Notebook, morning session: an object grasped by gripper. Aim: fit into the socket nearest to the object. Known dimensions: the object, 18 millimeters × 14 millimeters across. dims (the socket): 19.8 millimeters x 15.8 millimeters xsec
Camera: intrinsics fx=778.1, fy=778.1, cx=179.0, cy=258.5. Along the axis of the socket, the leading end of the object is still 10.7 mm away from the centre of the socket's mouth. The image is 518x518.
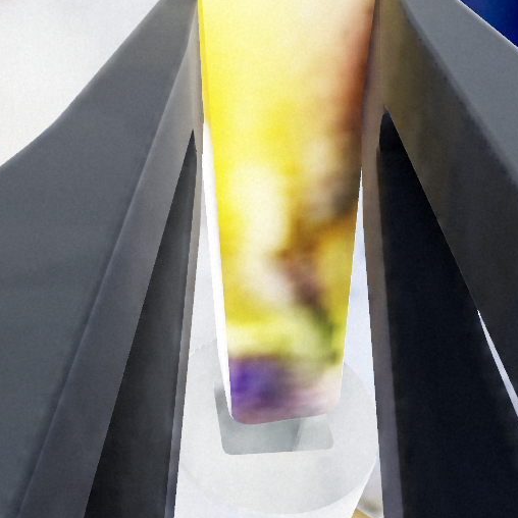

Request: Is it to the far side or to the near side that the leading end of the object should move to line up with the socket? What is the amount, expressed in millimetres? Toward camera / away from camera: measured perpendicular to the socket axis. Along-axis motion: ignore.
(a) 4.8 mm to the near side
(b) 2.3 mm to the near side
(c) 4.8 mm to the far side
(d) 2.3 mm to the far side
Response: d
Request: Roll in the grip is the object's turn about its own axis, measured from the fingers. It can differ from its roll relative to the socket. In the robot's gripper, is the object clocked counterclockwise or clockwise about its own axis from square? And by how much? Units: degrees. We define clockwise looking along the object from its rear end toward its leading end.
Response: Counterclockwise, 11 degrees
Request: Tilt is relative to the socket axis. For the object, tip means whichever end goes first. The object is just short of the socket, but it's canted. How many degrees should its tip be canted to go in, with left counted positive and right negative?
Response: +8°
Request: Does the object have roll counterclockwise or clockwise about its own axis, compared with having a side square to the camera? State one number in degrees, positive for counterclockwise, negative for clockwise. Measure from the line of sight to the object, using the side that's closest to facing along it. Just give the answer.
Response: 11
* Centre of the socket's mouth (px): (272, 413)
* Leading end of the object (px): (277, 388)
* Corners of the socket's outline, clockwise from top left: (212, 380), (316, 374), (335, 448), (223, 455)
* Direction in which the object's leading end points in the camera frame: [0.09, 0.71, 0.70]
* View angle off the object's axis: 36 degrees
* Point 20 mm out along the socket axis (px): (288, 344)
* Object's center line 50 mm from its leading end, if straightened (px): (334, 153)
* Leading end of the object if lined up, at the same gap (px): (280, 378)
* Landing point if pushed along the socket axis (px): (268, 423)
